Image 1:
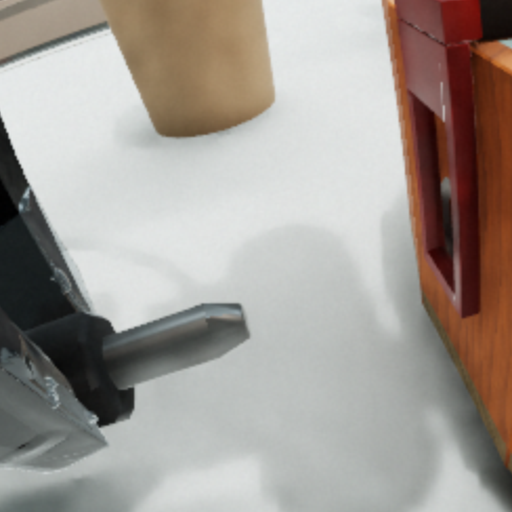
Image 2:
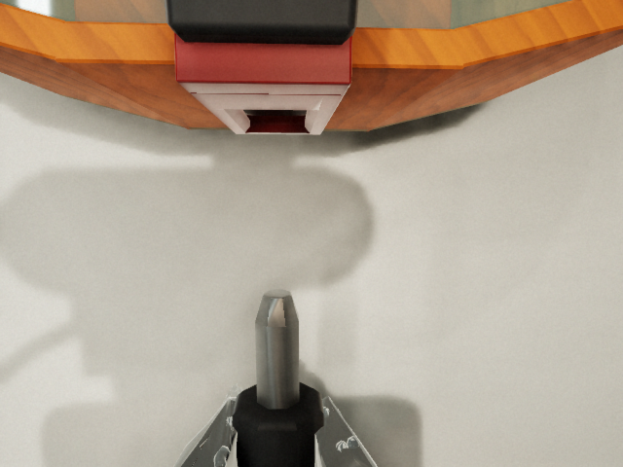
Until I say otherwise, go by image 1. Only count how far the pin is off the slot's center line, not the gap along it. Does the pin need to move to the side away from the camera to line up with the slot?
No
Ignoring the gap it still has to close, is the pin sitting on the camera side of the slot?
No
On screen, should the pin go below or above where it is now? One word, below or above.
above
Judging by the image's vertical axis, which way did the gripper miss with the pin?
Down
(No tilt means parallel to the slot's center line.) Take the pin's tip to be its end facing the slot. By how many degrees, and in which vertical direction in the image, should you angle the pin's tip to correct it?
3° down
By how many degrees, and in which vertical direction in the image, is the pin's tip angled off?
3° up
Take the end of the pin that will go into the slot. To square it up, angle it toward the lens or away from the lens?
Away from the lens
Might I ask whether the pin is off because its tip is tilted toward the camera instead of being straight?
Yes
